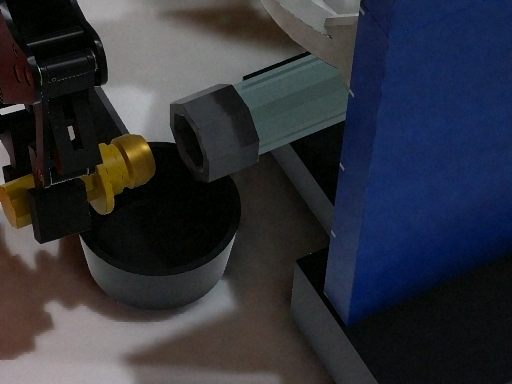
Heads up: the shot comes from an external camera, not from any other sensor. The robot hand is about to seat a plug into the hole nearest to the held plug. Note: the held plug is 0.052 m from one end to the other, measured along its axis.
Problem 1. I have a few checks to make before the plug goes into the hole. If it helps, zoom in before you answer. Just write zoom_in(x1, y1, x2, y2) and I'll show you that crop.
zoom_in(0, 40, 300, 340)
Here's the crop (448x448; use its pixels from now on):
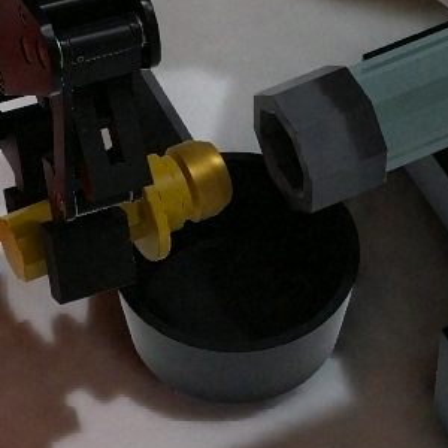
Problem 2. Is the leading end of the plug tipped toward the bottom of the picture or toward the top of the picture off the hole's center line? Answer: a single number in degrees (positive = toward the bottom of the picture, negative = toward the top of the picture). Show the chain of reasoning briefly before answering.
Leading end at (218, 171)
50 mm back along its center line: (19, 247)
If it were straight, that would be at (19, 250)
The difference has a component of 3.6 px toward the top of the picture
At about 4.46 px/mm, that's 3.6 / 4.46 = 0.8 mm
Its rear end leans asin(0.8 / 50) = 1° that way, so its leading end points toward the bottom of the picture
=> 1
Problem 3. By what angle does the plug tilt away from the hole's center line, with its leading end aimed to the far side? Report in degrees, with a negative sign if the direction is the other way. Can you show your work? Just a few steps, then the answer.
Leading end at (218, 171)
50 mm back along its center line: (19, 247)
If it were straight, that would be at (19, 250)
The difference has a component of 0.8 px to the near side
At about 0.93 px/mm, that's 0.8 / 0.93 = 0.9 mm
Its rear end leans asin(0.9 / 50) = 1° that way, so its leading end points to the far side
=> 1
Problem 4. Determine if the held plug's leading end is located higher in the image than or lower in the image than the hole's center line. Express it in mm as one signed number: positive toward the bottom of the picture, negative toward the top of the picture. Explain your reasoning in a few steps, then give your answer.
Leading end at (218, 171), hole at (281, 153)
Gap along the axis ≈ 15.9 mm
Pushed straight in, it lands at (279, 146)
Its miss has a component of 7.1 px toward the top of the picture
Scale that way ≈ 4.31 px/mm
Offset = 7.1 / 4.31 = 1.6 mm
=> -1.6
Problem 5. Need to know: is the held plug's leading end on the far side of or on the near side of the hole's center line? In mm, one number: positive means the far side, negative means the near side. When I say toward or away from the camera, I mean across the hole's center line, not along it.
-0.8
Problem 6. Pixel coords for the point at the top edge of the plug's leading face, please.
(206, 139)
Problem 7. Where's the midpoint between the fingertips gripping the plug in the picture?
(75, 264)
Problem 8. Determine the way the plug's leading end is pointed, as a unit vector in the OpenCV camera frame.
[0.87, -0.35, 0.34]
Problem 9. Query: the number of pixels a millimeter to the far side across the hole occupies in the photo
1.3
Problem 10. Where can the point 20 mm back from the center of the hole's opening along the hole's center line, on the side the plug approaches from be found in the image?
(204, 184)
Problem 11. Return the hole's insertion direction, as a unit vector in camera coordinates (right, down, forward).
[0.87, -0.36, 0.32]
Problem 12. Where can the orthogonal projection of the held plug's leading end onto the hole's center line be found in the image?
(220, 178)
